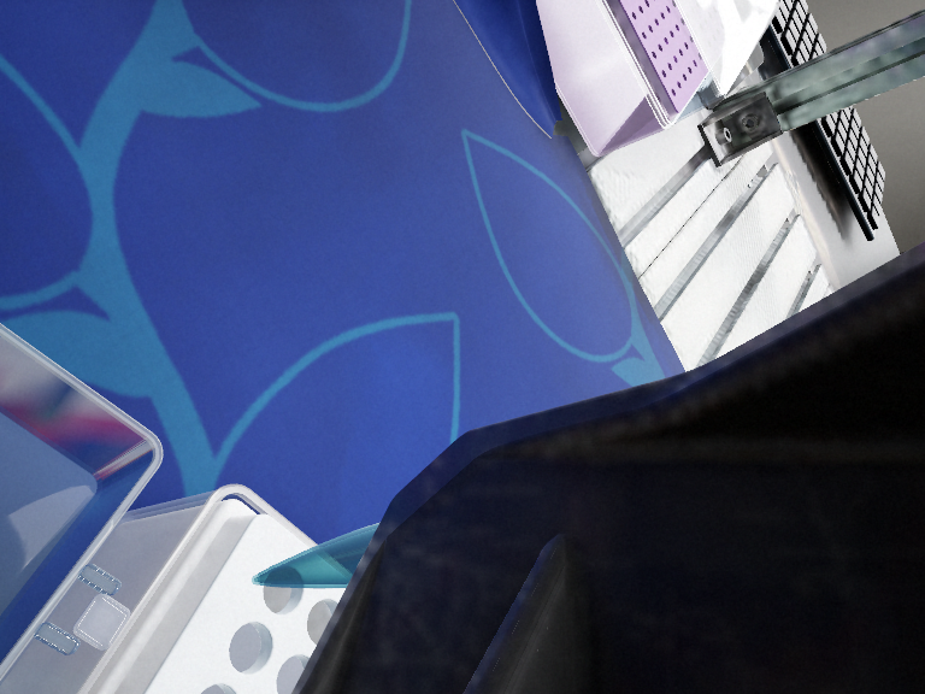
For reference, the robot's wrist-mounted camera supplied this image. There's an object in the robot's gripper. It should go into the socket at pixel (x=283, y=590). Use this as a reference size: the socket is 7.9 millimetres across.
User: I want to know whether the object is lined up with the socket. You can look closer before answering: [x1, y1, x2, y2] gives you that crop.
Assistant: [60, 304, 450, 694]
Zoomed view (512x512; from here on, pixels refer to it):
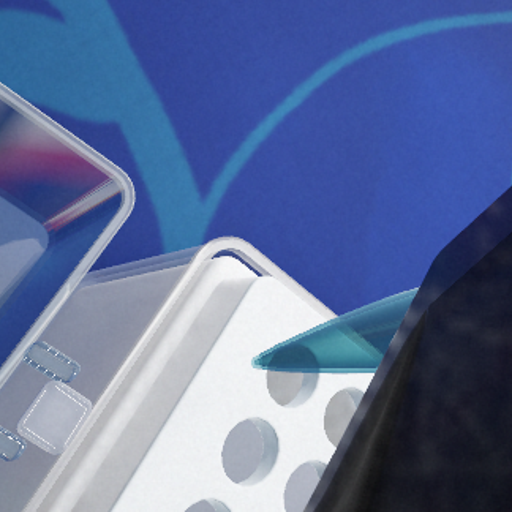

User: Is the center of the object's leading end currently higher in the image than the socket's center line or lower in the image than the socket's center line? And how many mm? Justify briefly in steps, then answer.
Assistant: Leading end at (256, 362), socket at (293, 376)
Gap along the axis ≈ 6.6 mm
Pushed straight in, it lands at (228, 363)
Its miss has a component of 14.1 px toward the top of the picture
Scale that way ≈ 8.25 px/mm
Offset = 14.1 / 8.25 = 1.7 mm
So: Higher, 1.7 mm

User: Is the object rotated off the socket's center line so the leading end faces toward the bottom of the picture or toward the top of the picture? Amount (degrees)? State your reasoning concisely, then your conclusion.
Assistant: Leading end at (256, 362)
30 mm back along its center line: (356, 342)
If it were straight, that would be at (415, 358)
The difference has a component of 16.4 px toward the top of the picture
At about 10.58 px/mm, that's 16.4 / 10.58 = 1.6 mm
Its rear end leans asin(1.6 / 30) = 3° that way, so its leading end points toward the bottom of the picture
So: Down, 3°

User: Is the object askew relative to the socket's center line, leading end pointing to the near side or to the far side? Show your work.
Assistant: If it were straight, the object would be seen about 31° from end-on
It's seen about 18° from end-on
Its rear end leans 31 - 18 = 13° to the near side, so its leading end points to the far side
So: Far side

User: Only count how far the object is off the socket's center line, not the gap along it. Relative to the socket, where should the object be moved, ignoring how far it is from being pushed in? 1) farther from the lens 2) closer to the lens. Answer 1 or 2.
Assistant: 1
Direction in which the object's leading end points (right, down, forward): [-0.53, 0.30, 0.79]
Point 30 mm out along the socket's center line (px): (444, 374)
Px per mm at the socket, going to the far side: 6.6
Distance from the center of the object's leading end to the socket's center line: 9.6 mm
